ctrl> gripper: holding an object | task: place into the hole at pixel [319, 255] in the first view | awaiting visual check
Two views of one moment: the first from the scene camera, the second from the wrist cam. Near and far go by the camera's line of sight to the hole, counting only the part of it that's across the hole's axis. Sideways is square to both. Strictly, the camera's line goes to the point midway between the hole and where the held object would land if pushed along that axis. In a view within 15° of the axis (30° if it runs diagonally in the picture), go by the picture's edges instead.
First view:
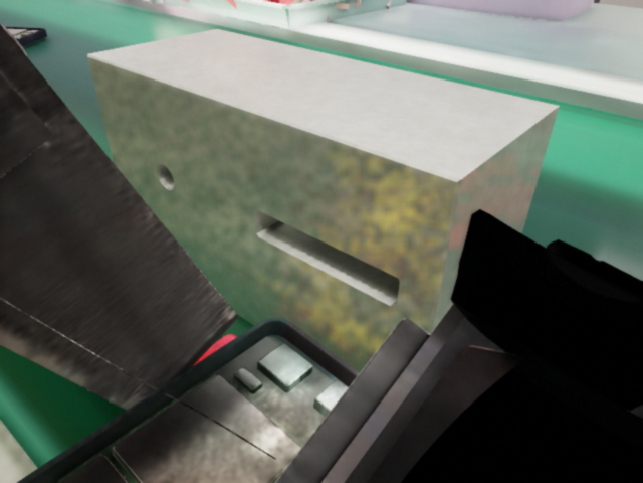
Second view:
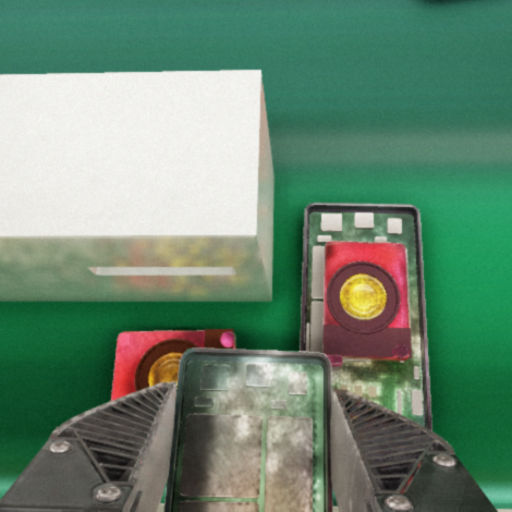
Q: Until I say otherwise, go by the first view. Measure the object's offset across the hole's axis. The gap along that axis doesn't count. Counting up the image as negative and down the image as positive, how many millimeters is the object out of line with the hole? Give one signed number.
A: +30 mm
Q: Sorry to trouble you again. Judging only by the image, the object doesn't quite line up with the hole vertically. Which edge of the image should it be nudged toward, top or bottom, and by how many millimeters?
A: Top, 30 mm
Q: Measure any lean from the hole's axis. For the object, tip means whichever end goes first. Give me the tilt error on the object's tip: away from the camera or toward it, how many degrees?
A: Away from the camera, 2°
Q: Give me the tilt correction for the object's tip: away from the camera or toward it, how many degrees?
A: Toward the camera, 2°
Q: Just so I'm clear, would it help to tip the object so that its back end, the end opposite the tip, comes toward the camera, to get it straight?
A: No
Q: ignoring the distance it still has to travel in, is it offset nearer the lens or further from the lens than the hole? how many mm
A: nearer the lens, 16 mm
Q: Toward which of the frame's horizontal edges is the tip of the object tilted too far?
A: Toward the bottom edge
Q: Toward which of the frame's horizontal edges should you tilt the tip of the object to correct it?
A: Toward the top edge
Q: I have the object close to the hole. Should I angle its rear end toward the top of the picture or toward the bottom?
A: Bottom
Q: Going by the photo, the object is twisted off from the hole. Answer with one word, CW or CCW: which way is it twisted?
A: CW
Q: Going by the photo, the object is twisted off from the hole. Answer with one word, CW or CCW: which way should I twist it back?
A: CCW
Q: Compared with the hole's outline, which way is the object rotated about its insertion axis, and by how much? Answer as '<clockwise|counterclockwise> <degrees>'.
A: clockwise 6
